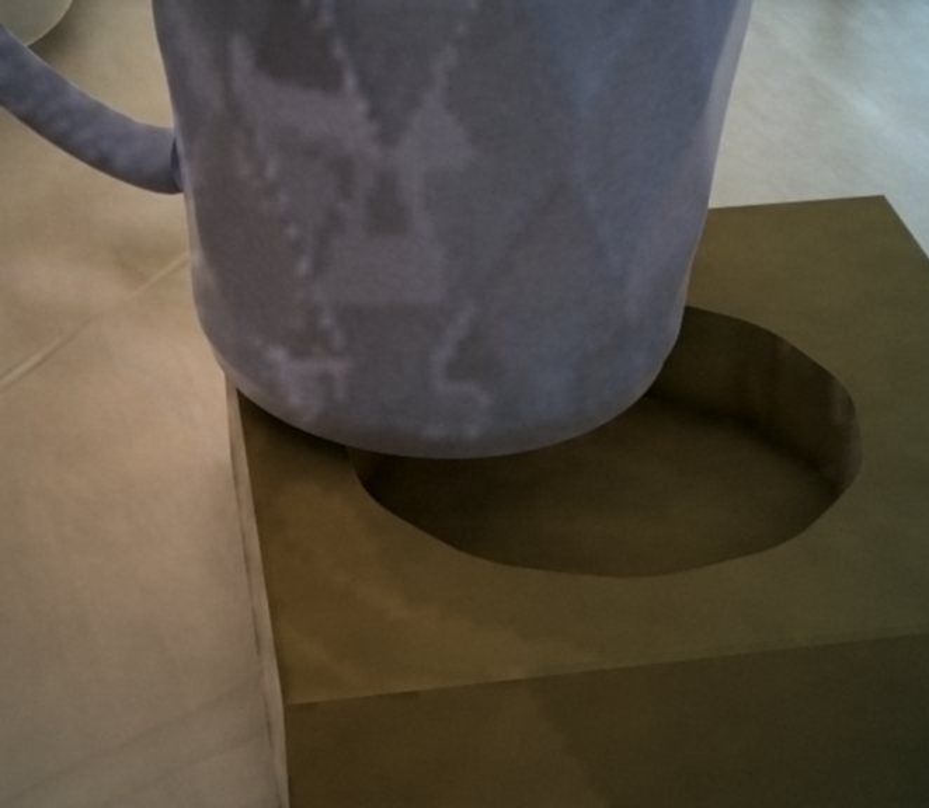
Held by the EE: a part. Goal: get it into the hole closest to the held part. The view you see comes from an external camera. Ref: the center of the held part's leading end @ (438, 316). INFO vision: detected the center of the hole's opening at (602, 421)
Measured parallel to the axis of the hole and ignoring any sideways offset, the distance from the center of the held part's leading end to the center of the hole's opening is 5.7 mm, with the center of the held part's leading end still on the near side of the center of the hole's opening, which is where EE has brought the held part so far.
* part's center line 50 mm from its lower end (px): (452, 5)
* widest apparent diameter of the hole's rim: 519 px
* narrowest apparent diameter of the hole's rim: 281 px
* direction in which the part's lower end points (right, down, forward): [-0.06, 0.80, 0.59]
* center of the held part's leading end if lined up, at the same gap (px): (603, 387)
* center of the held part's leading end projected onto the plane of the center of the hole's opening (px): (438, 349)

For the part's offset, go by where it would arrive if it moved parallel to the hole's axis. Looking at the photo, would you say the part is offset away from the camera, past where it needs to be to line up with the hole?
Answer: Yes

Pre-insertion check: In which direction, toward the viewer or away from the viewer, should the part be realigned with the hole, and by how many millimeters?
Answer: Toward the viewer, 19 mm

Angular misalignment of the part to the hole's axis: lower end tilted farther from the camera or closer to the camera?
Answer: farther

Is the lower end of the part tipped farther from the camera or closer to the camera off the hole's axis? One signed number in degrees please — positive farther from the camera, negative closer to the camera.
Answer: +4

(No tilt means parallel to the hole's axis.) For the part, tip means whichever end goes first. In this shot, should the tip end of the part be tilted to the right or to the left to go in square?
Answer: It should be tilted to the right.
